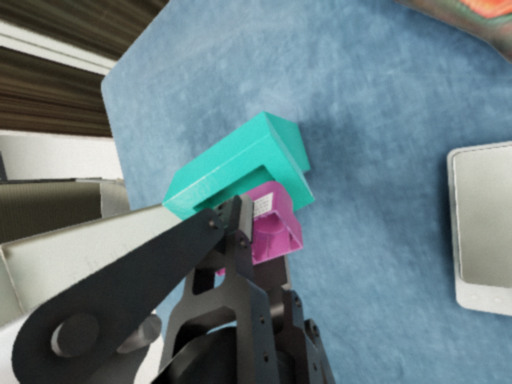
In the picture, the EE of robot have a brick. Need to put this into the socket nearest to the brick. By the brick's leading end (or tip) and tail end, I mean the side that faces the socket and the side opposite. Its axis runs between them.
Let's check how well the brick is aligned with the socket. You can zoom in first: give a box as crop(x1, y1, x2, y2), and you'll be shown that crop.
crop(190, 110, 390, 310)
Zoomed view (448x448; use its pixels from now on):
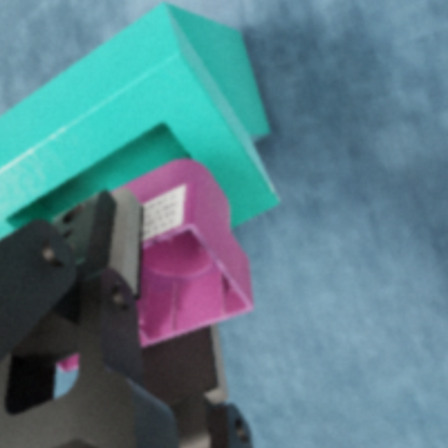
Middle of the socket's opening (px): [110, 205]
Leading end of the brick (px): [137, 220]
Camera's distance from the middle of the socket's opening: 16.2 cm
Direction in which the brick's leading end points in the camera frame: [0.11, -0.55, 0.83]
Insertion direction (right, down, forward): [-0.07, -0.60, 0.80]
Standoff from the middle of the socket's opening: 6 mm
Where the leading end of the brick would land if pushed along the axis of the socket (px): [136, 208]
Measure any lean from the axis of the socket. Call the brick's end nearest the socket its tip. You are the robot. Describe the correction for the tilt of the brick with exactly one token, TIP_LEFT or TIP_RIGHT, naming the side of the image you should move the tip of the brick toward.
TIP_LEFT
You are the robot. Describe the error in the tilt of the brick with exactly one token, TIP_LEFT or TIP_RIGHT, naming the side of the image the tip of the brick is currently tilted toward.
TIP_RIGHT
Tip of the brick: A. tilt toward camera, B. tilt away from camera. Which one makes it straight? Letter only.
A
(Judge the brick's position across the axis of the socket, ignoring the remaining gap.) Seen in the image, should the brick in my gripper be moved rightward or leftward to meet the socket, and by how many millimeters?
Leftward, 9 mm
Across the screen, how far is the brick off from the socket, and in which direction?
9 mm to the right
